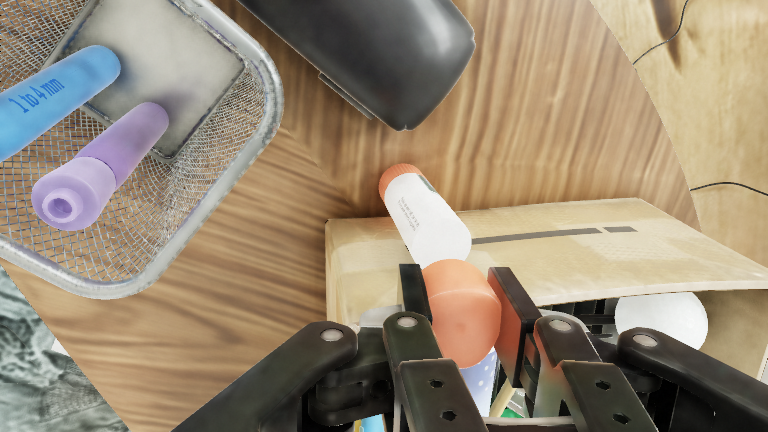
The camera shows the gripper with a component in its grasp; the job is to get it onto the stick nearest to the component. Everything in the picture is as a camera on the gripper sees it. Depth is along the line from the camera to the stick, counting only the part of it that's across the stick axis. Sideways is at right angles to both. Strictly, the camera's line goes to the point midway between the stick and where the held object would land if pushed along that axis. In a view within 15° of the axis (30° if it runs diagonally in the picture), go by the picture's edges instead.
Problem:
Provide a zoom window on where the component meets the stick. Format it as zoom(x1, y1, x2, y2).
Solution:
zoom(330, 210, 520, 400)
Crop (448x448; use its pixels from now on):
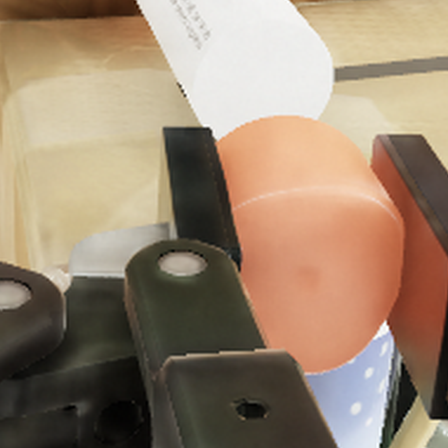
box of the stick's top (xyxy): [192, 18, 333, 150]
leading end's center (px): [282, 204]
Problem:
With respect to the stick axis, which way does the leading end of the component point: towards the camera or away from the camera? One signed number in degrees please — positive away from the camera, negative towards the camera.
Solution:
13
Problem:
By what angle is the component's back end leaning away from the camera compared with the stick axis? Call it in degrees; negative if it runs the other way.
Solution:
-13
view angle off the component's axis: 24 deg
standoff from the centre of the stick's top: 39 mm
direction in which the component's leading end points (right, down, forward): [-0.01, -0.23, 0.97]
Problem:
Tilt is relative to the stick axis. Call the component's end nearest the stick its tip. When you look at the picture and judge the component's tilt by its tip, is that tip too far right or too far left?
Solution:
The tip is too far right.
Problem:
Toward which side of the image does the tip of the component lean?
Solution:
Right
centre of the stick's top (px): [263, 86]
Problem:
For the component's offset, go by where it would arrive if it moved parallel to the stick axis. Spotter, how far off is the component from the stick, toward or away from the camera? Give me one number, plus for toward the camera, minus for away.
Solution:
+5 mm
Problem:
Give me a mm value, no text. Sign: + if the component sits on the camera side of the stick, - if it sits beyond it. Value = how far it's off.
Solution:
5
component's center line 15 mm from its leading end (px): [297, 246]
